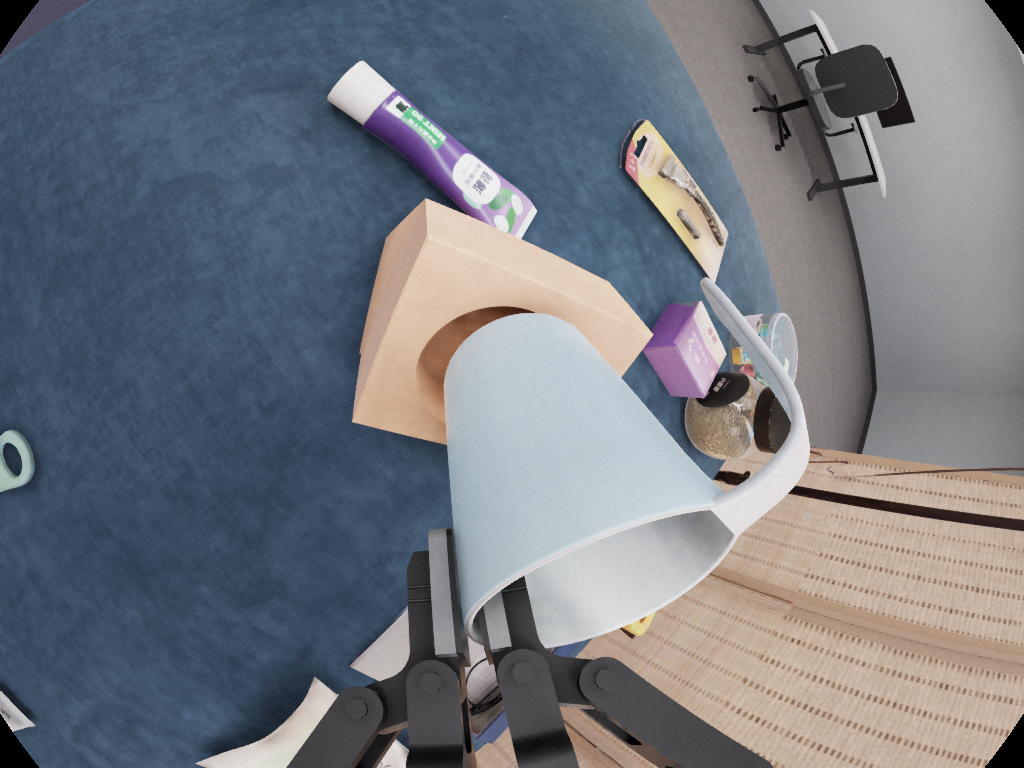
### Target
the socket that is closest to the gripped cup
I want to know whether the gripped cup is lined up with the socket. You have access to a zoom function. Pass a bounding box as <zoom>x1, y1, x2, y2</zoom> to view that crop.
<zoom>220, 228, 760, 768</zoom>
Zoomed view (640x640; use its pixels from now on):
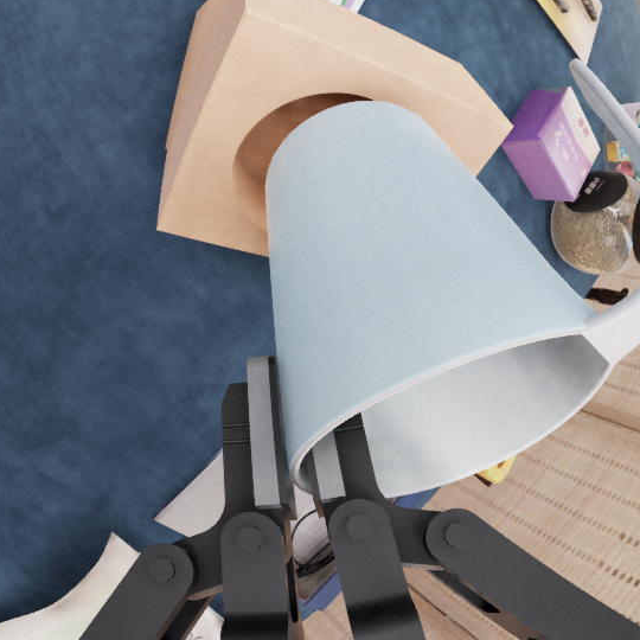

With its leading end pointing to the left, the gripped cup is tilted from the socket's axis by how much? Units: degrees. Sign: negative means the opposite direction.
3

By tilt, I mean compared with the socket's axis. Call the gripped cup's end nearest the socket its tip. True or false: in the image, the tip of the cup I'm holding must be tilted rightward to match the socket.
True

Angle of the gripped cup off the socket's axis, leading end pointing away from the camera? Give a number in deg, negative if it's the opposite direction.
1

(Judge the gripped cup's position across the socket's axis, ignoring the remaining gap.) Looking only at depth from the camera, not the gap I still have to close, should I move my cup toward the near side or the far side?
Toward the far side.

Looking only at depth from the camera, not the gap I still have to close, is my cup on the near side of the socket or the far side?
It's on the near side.

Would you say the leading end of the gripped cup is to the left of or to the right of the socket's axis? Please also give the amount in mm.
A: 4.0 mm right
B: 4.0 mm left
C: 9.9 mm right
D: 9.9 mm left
C
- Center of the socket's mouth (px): (326, 175)
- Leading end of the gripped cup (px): (354, 177)
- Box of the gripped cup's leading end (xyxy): [265, 98, 437, 242]
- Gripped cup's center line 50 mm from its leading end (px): (397, 279)
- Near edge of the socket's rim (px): (300, 97)
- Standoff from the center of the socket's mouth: 8.3 mm
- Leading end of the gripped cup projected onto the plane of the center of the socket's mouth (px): (350, 164)
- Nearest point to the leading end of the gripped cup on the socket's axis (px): (329, 189)
